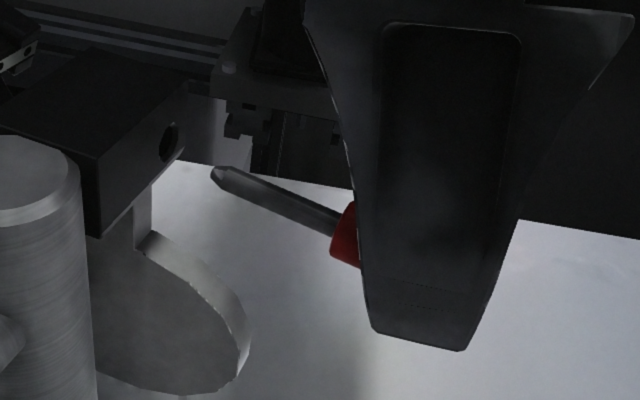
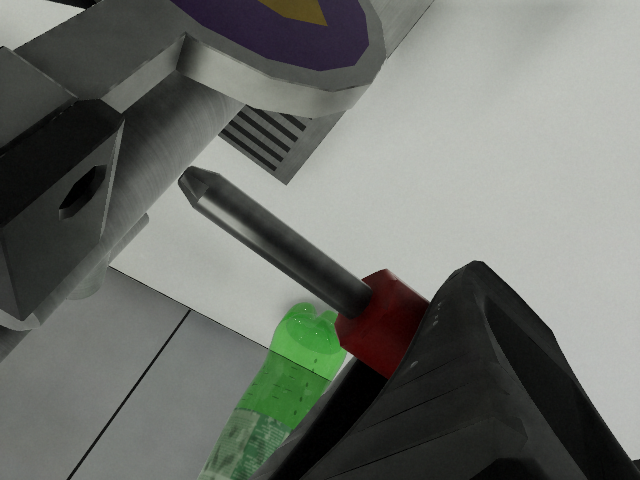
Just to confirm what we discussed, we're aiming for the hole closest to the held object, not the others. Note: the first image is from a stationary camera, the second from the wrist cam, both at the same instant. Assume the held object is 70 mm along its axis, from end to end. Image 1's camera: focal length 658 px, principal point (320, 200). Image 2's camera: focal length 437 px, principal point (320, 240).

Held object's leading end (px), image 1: (212, 171)
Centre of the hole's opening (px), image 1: (167, 142)
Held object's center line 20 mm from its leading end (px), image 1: (286, 204)
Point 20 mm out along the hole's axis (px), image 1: (247, 169)
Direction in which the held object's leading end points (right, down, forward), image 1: [-0.90, -0.39, 0.19]
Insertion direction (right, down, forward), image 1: [-0.94, -0.32, 0.15]
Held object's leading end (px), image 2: (183, 173)
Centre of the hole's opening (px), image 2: (81, 190)
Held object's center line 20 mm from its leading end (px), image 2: (292, 253)
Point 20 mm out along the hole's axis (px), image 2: (203, 271)
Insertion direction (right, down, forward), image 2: [-0.80, -0.58, -0.17]
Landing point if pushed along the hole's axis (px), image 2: (125, 132)
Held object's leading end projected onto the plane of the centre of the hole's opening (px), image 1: (177, 159)
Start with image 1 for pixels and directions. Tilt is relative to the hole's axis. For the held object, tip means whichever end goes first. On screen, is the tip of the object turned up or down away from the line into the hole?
up
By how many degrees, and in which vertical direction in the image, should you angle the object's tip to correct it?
4° down
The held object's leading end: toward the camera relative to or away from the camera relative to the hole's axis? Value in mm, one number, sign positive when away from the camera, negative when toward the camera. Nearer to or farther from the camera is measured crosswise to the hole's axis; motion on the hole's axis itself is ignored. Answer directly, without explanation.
9.5
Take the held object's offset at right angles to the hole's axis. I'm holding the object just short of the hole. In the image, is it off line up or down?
down
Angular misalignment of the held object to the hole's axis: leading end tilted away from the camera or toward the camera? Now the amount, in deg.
Away, 3 deg
